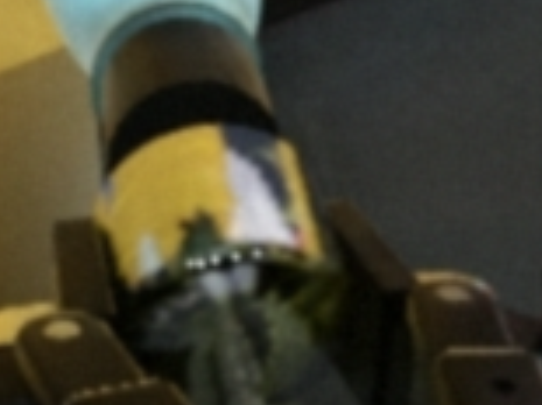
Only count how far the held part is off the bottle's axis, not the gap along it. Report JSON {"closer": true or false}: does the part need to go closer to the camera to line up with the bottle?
{"closer": false}
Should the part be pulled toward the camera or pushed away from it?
pushed
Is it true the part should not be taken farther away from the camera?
No
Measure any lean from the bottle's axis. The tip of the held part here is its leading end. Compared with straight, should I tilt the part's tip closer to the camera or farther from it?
Farther from the camera.
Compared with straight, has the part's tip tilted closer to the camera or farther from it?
Closer to the camera.
